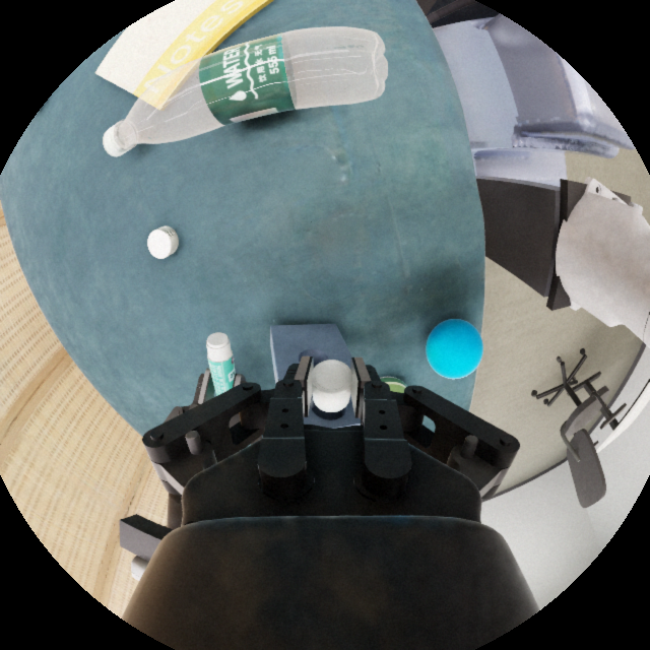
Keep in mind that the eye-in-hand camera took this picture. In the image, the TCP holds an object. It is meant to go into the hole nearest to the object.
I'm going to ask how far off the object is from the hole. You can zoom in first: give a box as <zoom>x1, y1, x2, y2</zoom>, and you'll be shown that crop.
<zoom>270, 340, 380, 450</zoom>
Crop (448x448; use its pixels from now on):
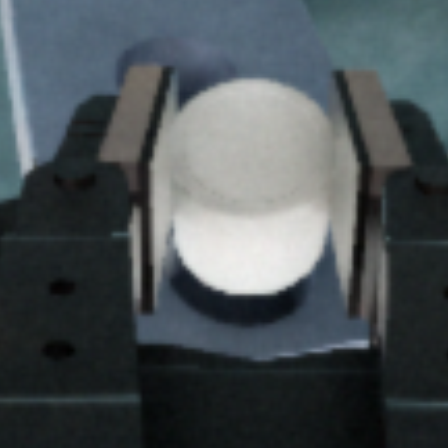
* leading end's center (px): x=249, y=228
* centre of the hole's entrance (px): x=239, y=265
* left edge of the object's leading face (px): x=176, y=214
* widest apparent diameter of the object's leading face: 151 px
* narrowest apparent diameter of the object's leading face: 129 px
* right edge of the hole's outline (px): x=313, y=280
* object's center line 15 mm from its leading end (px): x=251, y=180
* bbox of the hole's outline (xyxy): [164, 209, 313, 326]
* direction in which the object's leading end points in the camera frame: [0.01, 0.72, 0.69]
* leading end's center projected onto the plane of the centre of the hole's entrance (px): x=241, y=262
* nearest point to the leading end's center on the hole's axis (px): x=247, y=230
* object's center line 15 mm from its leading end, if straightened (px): x=264, y=166

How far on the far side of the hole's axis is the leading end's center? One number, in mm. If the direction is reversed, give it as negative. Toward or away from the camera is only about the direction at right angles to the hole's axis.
+1

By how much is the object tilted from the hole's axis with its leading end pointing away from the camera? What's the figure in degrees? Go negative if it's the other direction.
+12.3

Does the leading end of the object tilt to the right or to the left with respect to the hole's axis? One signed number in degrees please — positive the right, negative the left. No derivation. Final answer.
+5.6

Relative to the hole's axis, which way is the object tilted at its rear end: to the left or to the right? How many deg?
5.6° left
